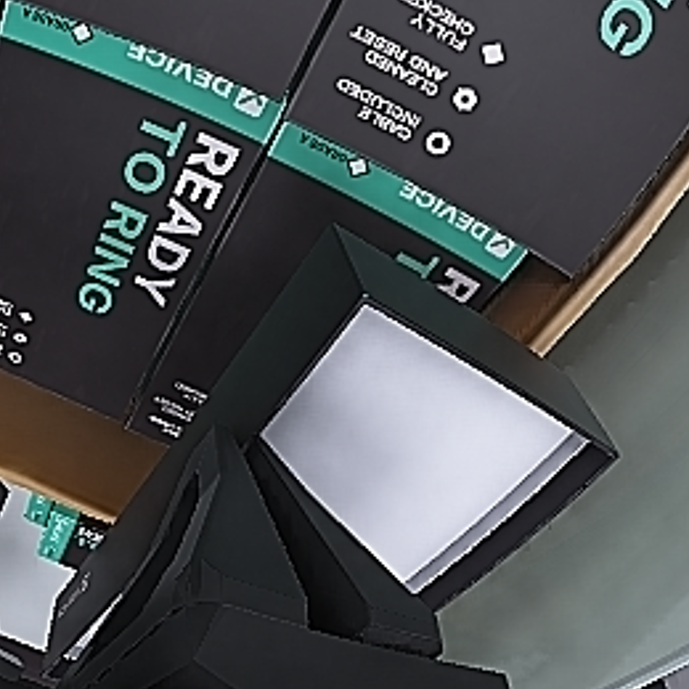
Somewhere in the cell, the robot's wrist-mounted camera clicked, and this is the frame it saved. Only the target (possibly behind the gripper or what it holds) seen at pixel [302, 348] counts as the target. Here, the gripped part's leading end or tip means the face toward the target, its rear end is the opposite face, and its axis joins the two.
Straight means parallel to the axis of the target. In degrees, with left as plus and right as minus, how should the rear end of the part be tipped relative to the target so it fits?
+11°
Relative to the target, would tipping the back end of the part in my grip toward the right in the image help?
No
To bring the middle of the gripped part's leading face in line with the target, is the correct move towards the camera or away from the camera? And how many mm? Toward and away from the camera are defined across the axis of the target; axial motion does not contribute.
7.0 mm towards
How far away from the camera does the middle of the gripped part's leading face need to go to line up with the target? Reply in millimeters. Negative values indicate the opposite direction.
-7.0
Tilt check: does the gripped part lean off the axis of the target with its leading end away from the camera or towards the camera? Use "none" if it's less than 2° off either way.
Away
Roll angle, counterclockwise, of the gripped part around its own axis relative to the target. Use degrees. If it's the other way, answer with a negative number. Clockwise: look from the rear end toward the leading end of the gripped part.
-6
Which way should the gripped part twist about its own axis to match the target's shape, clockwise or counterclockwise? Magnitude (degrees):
6° counterclockwise
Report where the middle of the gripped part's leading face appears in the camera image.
(283,513)
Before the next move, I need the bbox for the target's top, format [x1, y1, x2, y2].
[122, 92, 544, 501]
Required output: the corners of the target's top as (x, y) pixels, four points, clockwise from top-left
(297,92), (544,233), (298,501), (122,429)
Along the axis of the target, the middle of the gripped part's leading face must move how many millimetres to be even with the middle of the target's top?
80.4 mm
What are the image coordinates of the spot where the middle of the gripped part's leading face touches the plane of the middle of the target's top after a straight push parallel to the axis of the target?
(302,360)
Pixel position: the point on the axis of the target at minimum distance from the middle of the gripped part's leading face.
(284,501)
